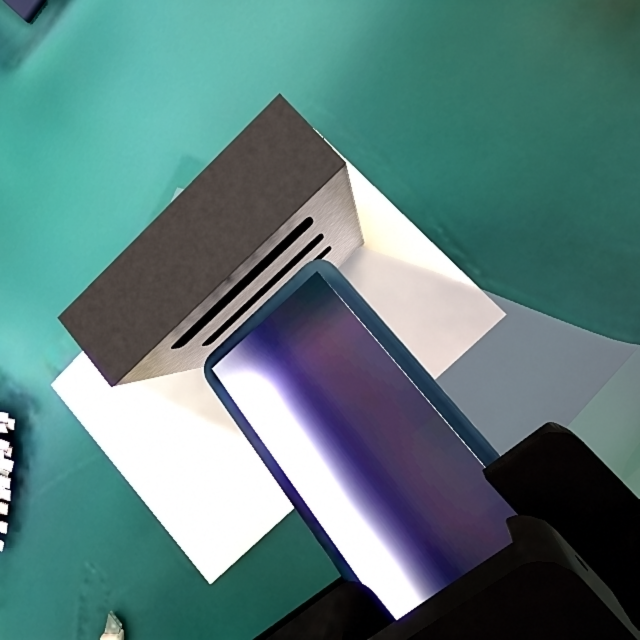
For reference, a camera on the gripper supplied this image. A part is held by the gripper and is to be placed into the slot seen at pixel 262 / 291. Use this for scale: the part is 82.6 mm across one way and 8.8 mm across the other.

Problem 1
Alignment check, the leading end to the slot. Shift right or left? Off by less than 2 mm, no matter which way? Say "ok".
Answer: right
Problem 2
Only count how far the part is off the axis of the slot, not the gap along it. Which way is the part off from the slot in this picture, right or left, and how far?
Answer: Left, 7.9 mm
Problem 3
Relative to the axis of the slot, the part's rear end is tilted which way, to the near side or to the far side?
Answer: near side
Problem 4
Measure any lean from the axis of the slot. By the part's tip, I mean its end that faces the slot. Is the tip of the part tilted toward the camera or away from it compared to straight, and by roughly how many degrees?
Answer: Away from the camera, 7°
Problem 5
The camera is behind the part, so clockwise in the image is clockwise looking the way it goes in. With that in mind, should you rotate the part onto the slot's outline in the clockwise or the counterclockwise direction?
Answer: Rotate it in the clockwise direction.
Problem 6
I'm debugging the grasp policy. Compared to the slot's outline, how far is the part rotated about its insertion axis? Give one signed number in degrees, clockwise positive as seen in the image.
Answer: -4°
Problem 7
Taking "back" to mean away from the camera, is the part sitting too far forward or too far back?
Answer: too far forward
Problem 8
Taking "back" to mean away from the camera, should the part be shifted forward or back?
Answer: back
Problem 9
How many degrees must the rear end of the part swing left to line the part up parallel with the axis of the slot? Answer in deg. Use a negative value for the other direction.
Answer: -3
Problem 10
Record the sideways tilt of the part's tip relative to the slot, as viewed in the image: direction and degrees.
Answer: Right, 3°
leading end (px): [258, 310]
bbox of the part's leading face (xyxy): [201, 256, 316, 360]
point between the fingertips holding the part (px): [433, 530]
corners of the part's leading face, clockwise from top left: [201, 360], [311, 256], [316, 260], [210, 359]
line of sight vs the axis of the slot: 74°
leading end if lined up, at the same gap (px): [275, 306]
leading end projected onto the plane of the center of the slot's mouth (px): [244, 294]
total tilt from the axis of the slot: 7°
